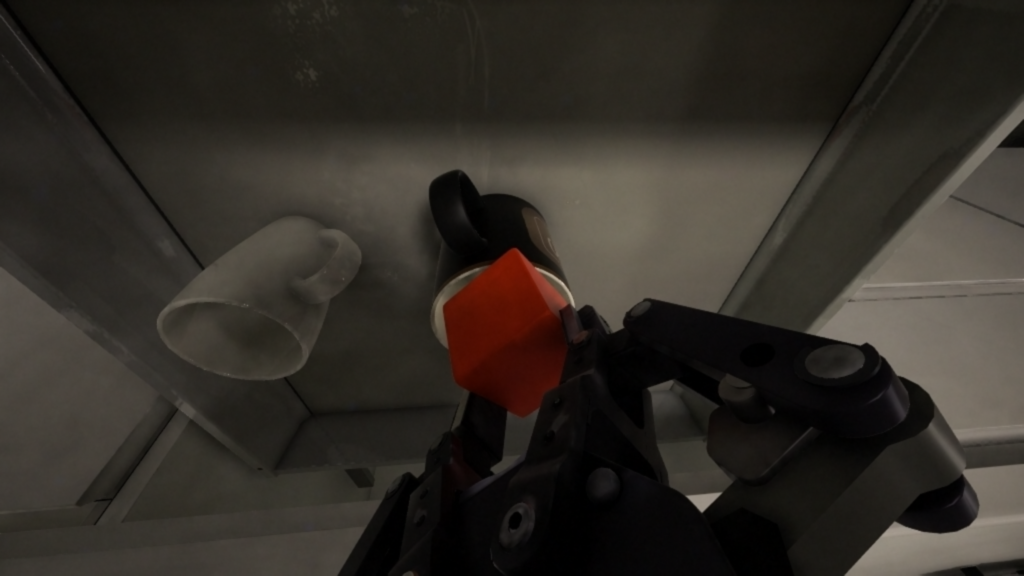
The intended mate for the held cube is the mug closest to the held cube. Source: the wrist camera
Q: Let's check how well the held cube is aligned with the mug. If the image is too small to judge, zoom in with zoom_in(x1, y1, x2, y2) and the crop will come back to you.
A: zoom_in(320, 110, 670, 460)
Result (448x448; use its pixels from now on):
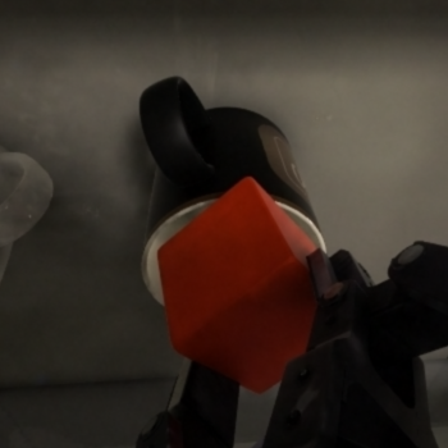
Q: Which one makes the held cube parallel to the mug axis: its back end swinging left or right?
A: Left
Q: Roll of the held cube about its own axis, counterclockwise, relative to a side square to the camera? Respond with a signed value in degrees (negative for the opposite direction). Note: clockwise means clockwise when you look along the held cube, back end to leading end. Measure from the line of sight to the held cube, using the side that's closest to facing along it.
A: 21
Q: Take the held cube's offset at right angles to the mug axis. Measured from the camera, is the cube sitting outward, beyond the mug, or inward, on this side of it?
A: Inward
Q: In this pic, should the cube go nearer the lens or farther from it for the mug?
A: Farther
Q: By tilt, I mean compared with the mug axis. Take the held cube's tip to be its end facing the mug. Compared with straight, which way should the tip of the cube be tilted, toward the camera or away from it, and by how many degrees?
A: Toward the camera, 3°
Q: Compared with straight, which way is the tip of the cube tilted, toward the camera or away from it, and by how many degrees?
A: Away from the camera, 3°
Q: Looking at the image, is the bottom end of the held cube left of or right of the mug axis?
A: Right
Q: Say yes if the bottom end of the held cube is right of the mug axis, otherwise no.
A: Yes
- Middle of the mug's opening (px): [235, 270]
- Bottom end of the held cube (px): [238, 245]
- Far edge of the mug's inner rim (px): [240, 322]
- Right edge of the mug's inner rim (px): [321, 261]
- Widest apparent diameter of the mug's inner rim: 175 px
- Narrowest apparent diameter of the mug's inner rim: 121 px
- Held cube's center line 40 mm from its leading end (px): [266, 315]
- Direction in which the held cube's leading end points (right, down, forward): [-0.27, -0.59, 0.76]
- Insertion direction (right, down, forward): [-0.09, -0.65, 0.75]
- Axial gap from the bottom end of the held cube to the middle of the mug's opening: 0.013 m
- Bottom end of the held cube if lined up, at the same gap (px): [237, 289]
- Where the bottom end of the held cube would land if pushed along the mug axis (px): [235, 225]
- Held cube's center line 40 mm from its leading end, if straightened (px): [246, 322]
